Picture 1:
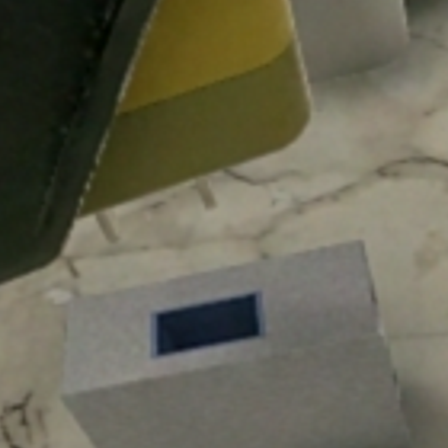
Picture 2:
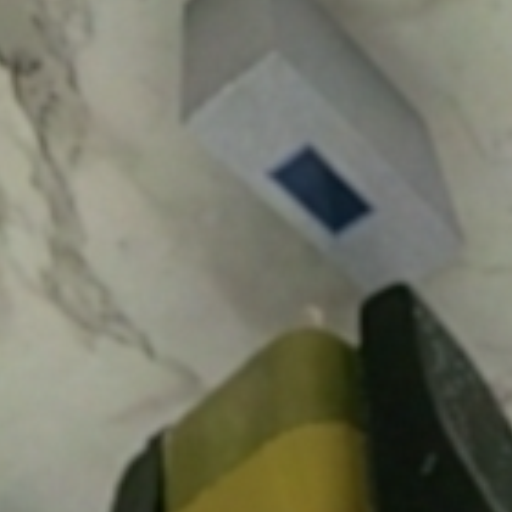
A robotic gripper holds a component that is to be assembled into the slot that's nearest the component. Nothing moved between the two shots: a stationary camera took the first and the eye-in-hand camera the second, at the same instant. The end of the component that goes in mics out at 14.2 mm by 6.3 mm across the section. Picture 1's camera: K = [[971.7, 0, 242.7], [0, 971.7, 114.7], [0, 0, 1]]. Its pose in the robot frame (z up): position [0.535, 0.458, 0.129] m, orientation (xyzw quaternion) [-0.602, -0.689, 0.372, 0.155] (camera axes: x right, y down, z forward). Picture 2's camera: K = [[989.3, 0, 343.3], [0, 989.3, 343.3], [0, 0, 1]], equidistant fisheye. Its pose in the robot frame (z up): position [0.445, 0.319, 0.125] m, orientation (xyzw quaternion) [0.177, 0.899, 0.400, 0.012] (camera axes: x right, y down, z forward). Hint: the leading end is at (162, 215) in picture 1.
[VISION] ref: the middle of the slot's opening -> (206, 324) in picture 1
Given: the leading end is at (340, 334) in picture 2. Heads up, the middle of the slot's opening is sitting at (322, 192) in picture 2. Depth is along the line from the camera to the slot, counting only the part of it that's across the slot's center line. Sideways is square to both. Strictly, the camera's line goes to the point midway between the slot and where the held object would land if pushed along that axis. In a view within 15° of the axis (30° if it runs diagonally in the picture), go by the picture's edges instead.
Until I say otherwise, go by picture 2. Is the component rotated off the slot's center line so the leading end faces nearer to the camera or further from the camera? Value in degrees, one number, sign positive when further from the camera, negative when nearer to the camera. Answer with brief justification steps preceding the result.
Leading end at (340, 334)
20 mm back along its center line: (362, 463)
If it were straight, that would be at (361, 461)
The difference has a component of 2.7 px further from the camera
At about 5.16 px/mm, that's 2.7 / 5.16 = 0.5 mm
Its tail end leans asin(0.5 / 20) = 1° that way, so its leading end points nearer to the camera
Final answer: -1
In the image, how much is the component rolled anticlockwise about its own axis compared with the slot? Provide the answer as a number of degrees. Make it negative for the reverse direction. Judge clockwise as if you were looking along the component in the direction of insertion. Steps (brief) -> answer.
Across its leading end, its midline runs from (326, 345) to (355, 322)
Matched to the slot, that would run from (324, 344) to (357, 324)
So it's rolled about 10° anticlockwise
Final answer: +10
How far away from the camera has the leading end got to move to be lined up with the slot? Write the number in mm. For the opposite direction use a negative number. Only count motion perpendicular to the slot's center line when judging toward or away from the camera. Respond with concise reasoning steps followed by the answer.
Picture 2: leading end at (340, 334), slot at (322, 192)
Picture 1: leading end at (162, 215), slot at (206, 324)
Let g be the gap along the axis, d the offset away from picture 2's camera, and s the offset to the right in picture 2
s ≈ -0.7 mm
In picture 2 it looks 18.0 mm out along the axis: 0.62 g + 0.78 d = 18.0
In picture 1 it looks 14.6 mm out along the axis: 0.6 g - 0.6 d + 0.53 s = 14.6
Solving: g = 26.8 mm, d = 1.8 mm
Final answer: -1.8
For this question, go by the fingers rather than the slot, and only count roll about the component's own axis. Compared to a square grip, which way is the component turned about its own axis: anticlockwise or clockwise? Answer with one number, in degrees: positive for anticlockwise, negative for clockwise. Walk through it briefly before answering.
Across its leading end, its midline runs from (326, 345) to (355, 322)
Square in the fingers, that would run from (324, 344) to (357, 324)
So it's rolled about 9° anticlockwise
Final answer: +9
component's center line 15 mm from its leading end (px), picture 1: (127, 135)
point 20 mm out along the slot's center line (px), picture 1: (167, 240)
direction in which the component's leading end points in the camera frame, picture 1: [0.21, 0.70, 0.69]
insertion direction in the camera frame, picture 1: [0.23, 0.70, 0.67]
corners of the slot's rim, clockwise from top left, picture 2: (268, 175), (309, 145), (374, 209), (334, 235)
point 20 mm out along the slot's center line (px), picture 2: (338, 286)
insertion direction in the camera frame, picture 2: [-0.12, -0.72, 0.68]
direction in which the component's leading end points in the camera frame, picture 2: [-0.12, -0.74, 0.66]
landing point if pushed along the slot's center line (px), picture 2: (319, 202)
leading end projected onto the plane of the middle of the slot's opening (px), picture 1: (215, 331)
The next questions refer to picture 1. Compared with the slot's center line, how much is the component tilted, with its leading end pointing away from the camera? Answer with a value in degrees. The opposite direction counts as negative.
+1
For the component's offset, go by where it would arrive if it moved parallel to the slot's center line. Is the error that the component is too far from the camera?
No
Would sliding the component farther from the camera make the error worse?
No
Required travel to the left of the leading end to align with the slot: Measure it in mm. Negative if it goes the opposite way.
+0.7
